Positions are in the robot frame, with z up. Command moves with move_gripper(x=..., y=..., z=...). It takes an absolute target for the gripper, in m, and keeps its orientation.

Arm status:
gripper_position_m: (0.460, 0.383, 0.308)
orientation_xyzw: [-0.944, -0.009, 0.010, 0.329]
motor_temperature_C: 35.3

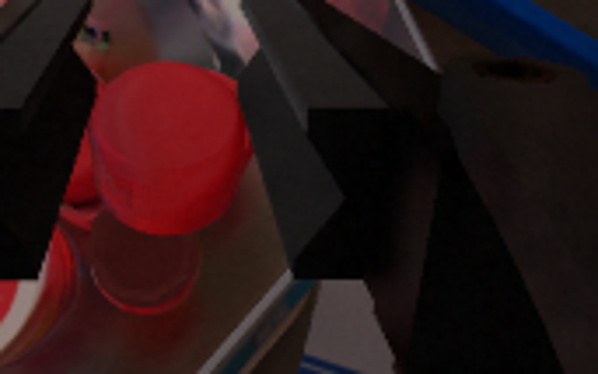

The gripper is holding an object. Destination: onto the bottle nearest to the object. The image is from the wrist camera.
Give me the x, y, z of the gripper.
(0.460, 0.383, 0.308)

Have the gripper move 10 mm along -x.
move_gripper(x=0.450, y=0.383, z=0.308)
